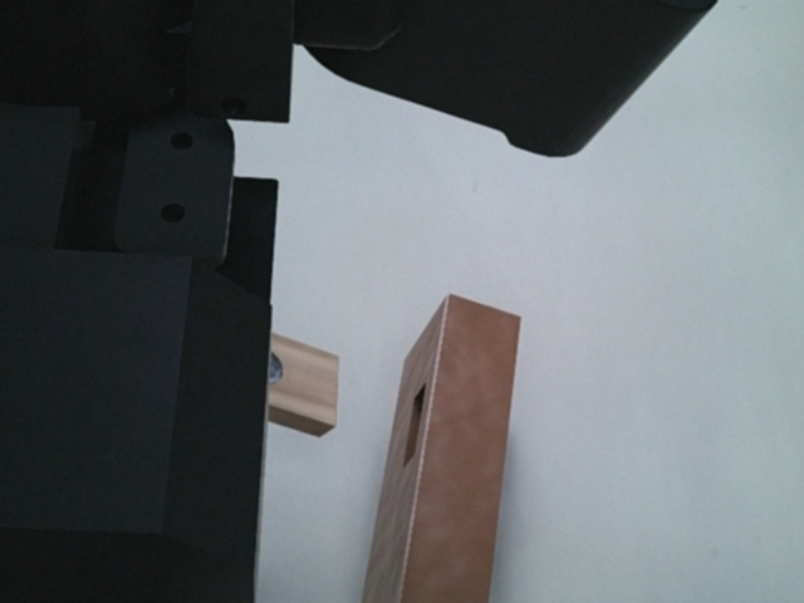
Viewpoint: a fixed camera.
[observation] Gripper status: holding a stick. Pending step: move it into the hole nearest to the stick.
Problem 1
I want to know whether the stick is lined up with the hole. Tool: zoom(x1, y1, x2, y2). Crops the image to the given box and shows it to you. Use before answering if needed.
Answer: zoom(210, 290, 470, 550)
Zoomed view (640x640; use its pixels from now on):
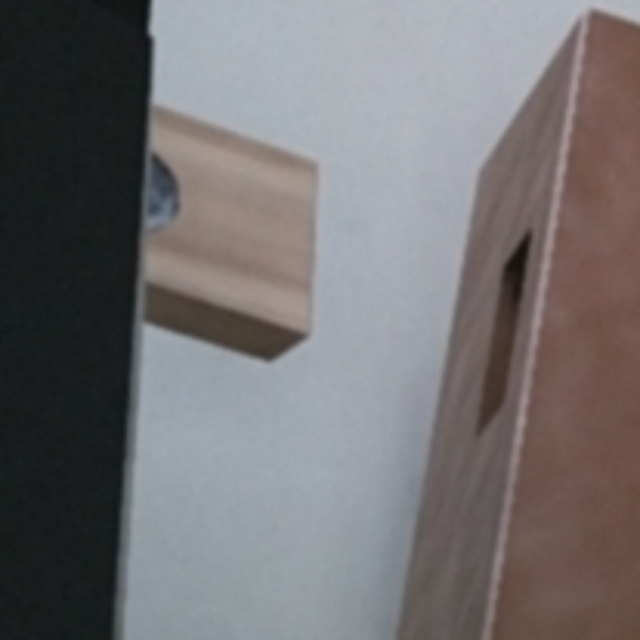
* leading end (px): (295, 261)
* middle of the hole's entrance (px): (503, 333)
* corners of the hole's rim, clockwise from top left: (533, 224), (503, 403), (473, 443), (503, 266)
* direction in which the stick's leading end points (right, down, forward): [0.81, 0.32, 0.49]
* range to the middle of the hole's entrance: 28.4 cm
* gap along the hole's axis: 20.5 mm
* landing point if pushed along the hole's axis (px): (510, 327)
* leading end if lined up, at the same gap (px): (290, 267)
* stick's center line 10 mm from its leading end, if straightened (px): (188, 228)
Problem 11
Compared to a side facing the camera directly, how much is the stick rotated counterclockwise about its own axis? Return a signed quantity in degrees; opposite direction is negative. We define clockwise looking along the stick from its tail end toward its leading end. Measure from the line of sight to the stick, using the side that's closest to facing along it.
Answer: 32
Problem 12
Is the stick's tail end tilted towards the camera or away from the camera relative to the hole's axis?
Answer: towards
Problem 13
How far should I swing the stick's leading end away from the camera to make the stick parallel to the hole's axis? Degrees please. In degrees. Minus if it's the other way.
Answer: -19
